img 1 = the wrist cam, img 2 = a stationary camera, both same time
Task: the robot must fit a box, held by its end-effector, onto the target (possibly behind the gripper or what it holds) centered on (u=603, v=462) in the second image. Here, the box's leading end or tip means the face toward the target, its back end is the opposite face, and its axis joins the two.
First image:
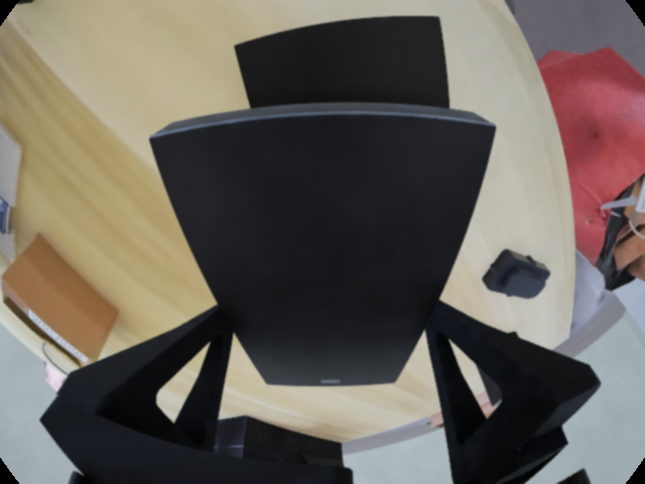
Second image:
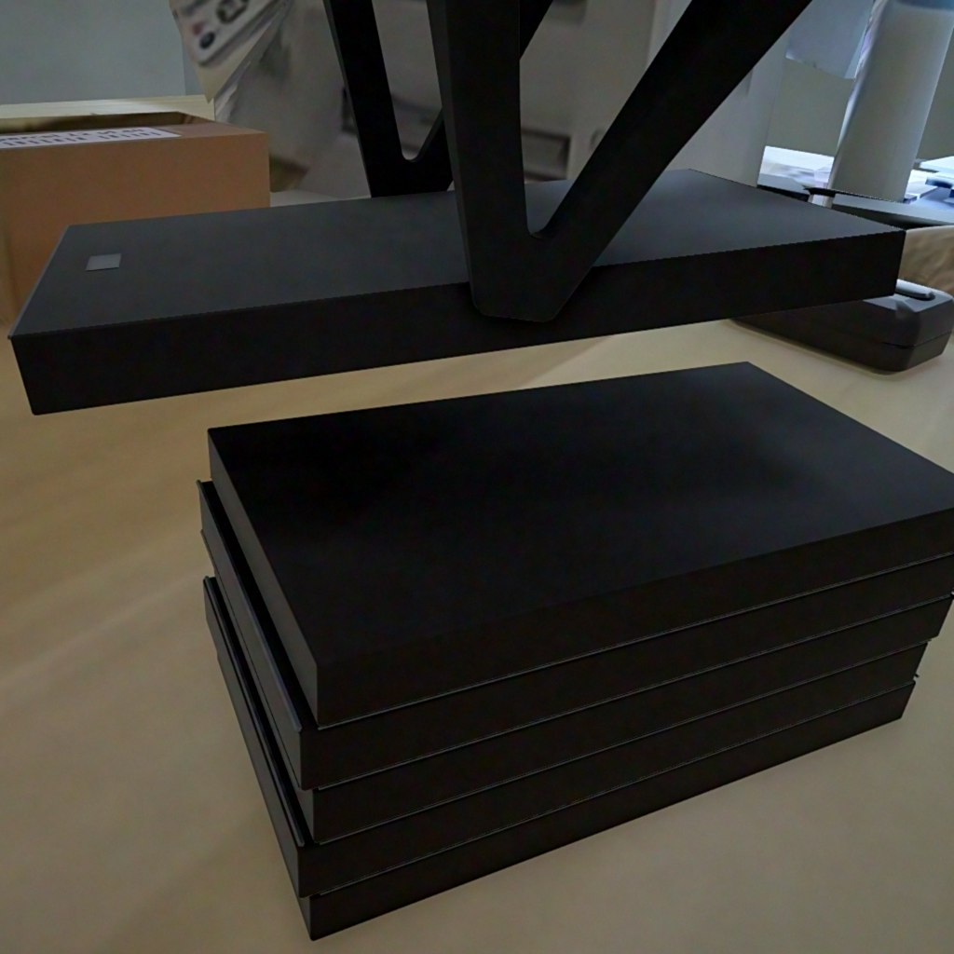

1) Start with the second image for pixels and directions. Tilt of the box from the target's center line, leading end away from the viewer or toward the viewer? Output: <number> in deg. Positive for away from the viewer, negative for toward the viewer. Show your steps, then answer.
Leading end at [452, 288]
10 mm back along its center line: [450, 243]
If it were straight, that would be at [455, 243]
The difference has a component of 0.1 px away from the viewer
At about 1.24 px/mm, that's 0.1 / 1.24 = 0.1 mm
Its back end leans asin(0.1 / 10) = 1° that way, so its leading end points toward the viewer
Answer: -1

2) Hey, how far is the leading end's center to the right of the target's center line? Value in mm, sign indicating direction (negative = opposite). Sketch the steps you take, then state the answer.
Leading end at [452, 288], target at [603, 462]
Gap along the axis ≈ 35.0 mm
Pushed straight on, it lands at [443, 428]
Its miss has a component of 162.8 px to the left
Scale that way ≈ 4.2 px/mm
Offset = 162.8 / 4.2 = 38.8 mm
Answer: -38.8

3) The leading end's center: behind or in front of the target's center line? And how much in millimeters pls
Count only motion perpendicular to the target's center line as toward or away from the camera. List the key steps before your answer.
The second image: leading end at [452, 288], target at [603, 462]
The first image: leading end at [328, 299], target at [369, 195]
Let g be the gap along the axis, d the offset away from the second image's camera, and s the offset to the right in the second image
s ≈ -38.8 mm
In the second image it looks 33.2 mm out along the axis: 0.89 g + 0.45 d + 0.05 s = 33.2
In the first image it looks 34.4 mm out along the axis: 0.46 g - 0.64 d - 0.61 s = 34.4
Solving: g = 35.2 mm, d = 8.5 mm
Answer: Behind, 8.5 mm

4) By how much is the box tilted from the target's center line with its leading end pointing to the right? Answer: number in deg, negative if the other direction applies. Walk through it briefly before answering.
Leading end at [452, 288]
10 mm back along its center line: [450, 243]
If it were straight, that would be at [455, 243]
The difference has a component of 5.2 px to the left
At about 4.55 px/mm, that's 5.2 / 4.55 = 1.1 mm
Its back end leans asin(1.1 / 10) = 6° that way, so its leading end points to the right
Answer: 6

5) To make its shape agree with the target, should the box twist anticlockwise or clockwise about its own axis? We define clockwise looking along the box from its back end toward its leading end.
Anticlockwise

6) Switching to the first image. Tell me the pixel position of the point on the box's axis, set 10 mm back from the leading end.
[328, 318]

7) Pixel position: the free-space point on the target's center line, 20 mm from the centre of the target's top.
[377, 216]

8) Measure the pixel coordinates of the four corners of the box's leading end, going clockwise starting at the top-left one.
[171, 122], [473, 111], [393, 365], [268, 367]

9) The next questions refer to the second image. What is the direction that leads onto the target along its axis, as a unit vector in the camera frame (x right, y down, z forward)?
[-0.08, 0.87, 0.48]

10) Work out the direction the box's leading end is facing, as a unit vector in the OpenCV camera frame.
[0.04, 0.88, 0.47]

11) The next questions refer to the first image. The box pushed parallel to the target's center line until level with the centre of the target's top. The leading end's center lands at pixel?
[324, 252]
